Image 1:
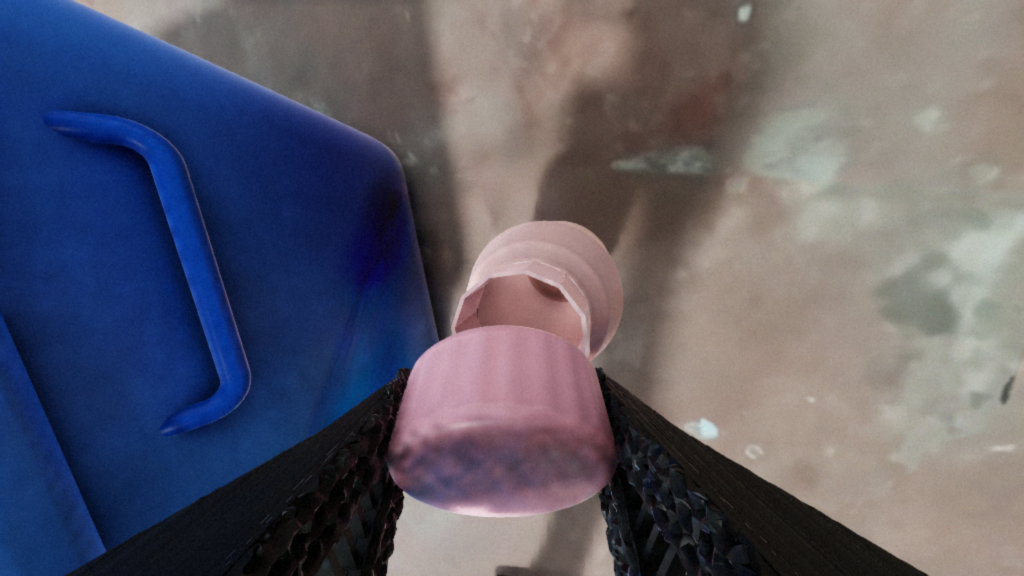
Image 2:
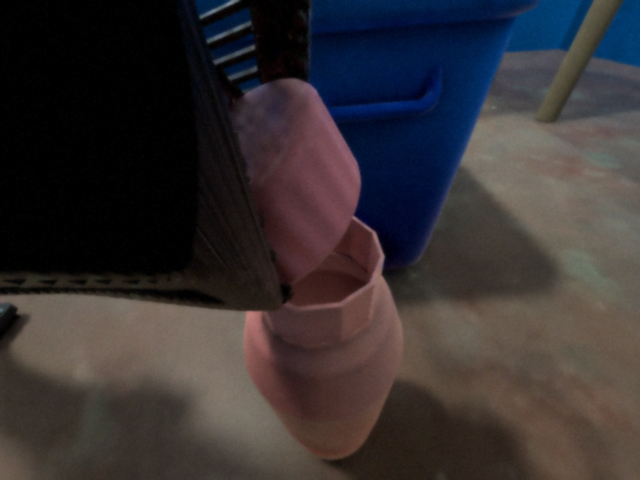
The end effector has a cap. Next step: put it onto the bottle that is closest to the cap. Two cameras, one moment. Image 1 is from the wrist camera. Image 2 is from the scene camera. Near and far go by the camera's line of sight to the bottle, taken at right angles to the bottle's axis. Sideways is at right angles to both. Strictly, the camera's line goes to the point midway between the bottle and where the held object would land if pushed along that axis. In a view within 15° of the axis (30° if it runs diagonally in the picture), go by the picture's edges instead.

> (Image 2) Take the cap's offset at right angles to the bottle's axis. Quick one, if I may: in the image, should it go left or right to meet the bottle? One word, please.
right

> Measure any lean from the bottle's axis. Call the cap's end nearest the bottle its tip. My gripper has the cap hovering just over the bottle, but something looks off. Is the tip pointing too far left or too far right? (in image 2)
Too far right.

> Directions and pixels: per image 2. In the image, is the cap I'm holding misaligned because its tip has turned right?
Yes

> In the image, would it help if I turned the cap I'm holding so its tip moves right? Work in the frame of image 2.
No

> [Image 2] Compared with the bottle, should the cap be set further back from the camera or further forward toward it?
Further forward

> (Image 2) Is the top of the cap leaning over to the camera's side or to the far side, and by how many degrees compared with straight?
To the camera's side, 7 degrees.
